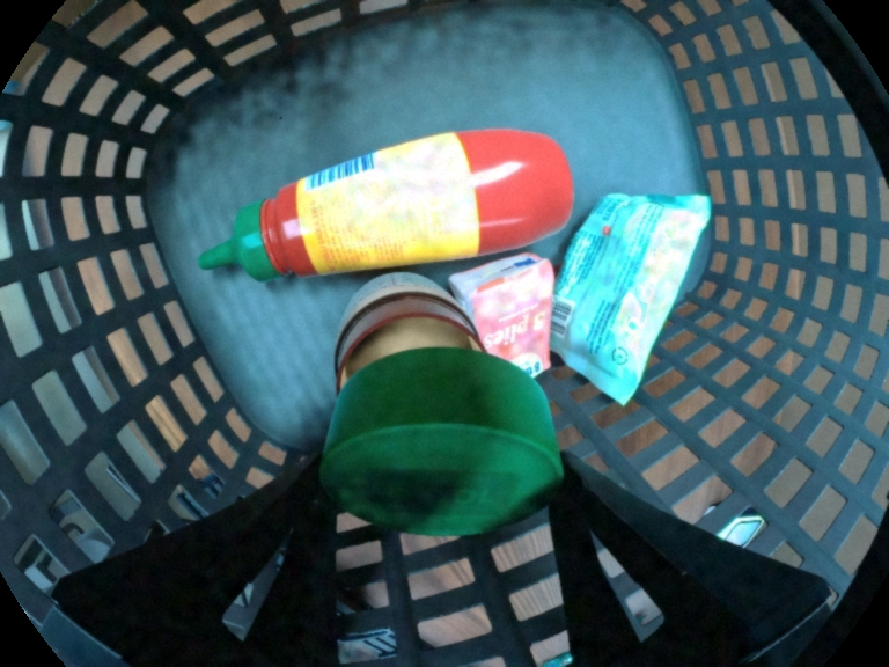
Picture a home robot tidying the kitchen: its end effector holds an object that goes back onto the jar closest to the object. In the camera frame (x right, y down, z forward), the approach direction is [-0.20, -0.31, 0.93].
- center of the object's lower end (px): (442, 429)
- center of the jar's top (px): (416, 390)
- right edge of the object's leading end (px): (549, 416)
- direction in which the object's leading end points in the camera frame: [0.01, -0.60, 0.80]
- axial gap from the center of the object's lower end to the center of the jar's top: 22.8 mm
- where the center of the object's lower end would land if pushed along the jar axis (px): (430, 395)
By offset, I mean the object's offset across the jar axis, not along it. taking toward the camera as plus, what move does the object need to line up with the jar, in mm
+3.5 mm
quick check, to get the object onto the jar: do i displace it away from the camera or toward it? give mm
toward the camera, 3.5 mm
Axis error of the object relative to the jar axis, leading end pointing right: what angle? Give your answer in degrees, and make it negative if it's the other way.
+15
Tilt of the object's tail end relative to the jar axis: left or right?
left
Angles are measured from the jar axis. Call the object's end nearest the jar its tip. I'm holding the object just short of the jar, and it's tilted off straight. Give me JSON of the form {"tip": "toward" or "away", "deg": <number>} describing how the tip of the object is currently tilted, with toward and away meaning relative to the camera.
{"tip": "toward", "deg": 16}
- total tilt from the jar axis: 22°
